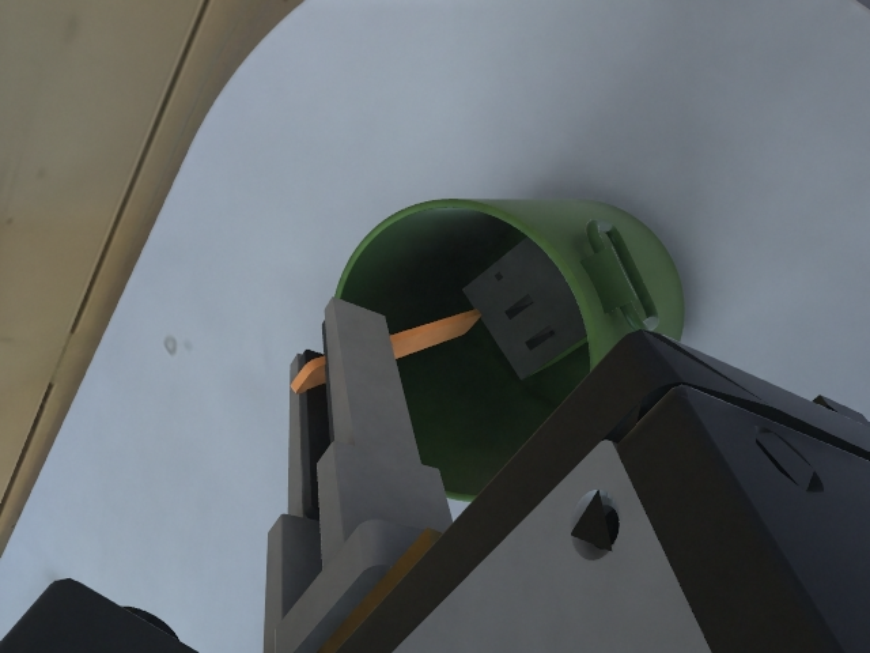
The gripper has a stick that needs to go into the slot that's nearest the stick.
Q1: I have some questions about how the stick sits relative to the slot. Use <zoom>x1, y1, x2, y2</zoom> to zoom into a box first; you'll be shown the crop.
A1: <zoom>390, 240, 570, 420</zoom>
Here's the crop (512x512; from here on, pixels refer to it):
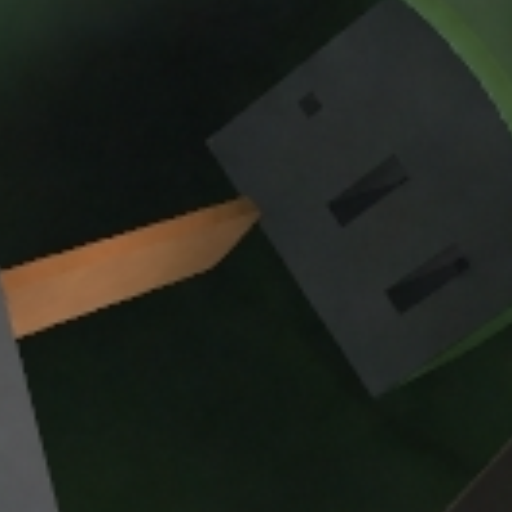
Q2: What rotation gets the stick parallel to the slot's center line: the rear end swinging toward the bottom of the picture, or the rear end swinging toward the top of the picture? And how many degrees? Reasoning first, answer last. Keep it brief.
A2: Leading end at (234,230)
30 mm back along its center line: (74,283)
If it were straight, that would be at (77,279)
The difference has a component of 3.3 px toward the bottom of the picture
At about 10.94 px/mm, that's 3.3 / 10.94 = 0.3 mm
Its rear end leans asin(0.3 / 30) = 1° that way, so its leading end points toward the top of the picture
Answer: Up, 1 degree
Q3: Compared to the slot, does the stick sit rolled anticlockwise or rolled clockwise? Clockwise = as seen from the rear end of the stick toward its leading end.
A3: Anticlockwise
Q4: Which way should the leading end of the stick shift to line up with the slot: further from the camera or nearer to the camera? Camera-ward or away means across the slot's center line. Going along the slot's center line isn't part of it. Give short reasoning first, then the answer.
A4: Leading end at (234,230), slot at (367,191)
Gap along the axis ≈ 25.1 mm
Pushed straight in, it lands at (338,198)
Its miss has a component of 29.8 px further from the camera
Scale that way ≈ 7.99 px/mm
Offset = 29.8 / 7.99 = 3.7 mm
Answer: Nearer
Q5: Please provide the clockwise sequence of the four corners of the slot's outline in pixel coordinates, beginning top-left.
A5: (326,204), (394,153), (410,177), (342,228)
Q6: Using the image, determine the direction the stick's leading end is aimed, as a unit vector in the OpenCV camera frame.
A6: [0.53, -0.17, 0.83]
